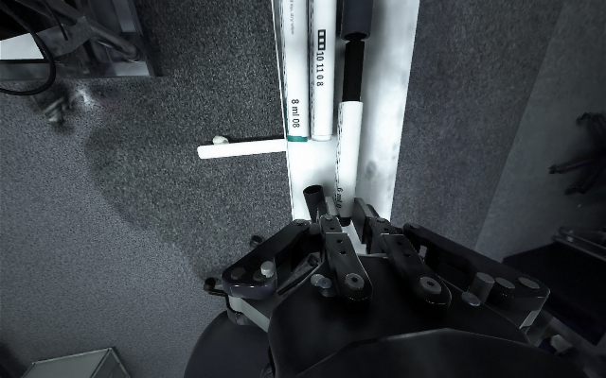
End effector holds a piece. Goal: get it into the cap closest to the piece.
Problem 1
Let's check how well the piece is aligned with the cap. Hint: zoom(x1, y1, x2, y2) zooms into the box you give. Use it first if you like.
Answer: zoom(310, 0, 410, 100)
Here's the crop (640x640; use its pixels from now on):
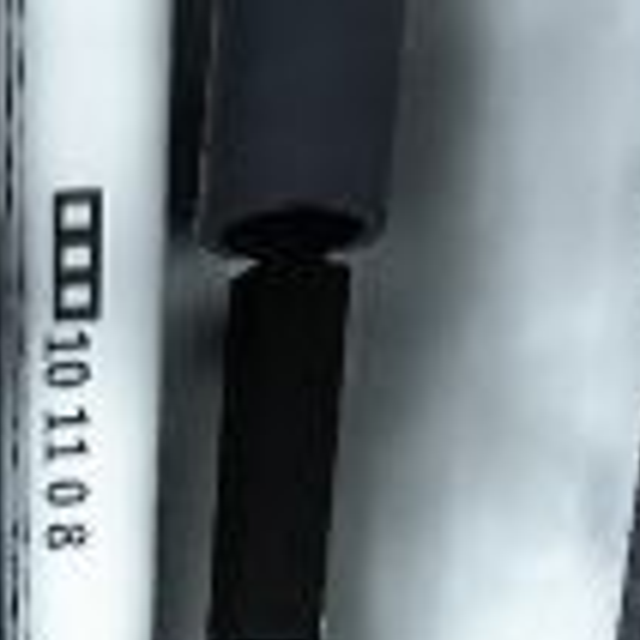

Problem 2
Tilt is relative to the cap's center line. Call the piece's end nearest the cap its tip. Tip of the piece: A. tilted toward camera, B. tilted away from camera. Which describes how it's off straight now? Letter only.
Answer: B

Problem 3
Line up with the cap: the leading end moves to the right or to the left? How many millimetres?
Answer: left, 0.4 mm

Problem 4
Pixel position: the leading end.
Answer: (289, 285)

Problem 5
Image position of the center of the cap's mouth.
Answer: (291, 230)

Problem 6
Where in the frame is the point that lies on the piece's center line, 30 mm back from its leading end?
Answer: (267, 583)

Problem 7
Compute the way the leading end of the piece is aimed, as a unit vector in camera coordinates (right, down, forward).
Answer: [0.02, -0.97, -0.24]

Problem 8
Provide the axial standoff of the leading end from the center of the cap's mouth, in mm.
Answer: 4.2 mm

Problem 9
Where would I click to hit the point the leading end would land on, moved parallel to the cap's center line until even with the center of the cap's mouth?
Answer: (294, 238)
